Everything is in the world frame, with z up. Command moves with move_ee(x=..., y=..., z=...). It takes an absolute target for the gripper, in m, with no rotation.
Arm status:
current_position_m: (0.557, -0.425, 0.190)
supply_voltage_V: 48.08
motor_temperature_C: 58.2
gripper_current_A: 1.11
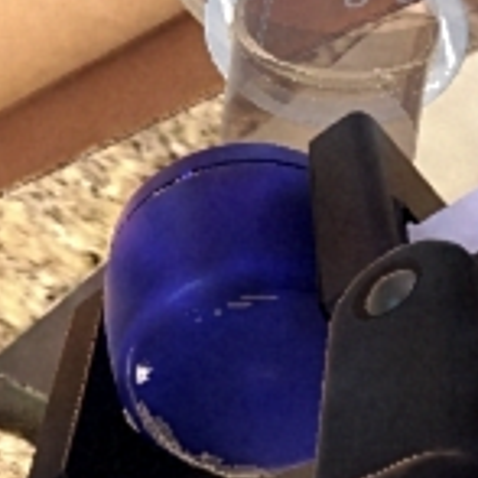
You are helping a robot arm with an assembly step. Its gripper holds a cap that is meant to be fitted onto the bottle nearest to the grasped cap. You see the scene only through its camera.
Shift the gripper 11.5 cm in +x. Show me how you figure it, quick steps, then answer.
Now at (0.557, -0.425, 0.190)
Move by (0.115, 0.000, 0.000)
x: 0.557 + 0.115 = 0.672
y: -0.425 + 0.000 = -0.425
z: 0.190 + 0.000 = 0.190
So: move_ee(x=0.672, y=-0.425, z=0.190)
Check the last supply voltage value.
48.08 V
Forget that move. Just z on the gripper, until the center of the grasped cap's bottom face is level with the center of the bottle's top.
move_ee(x=0.557, y=-0.425, z=0.176)
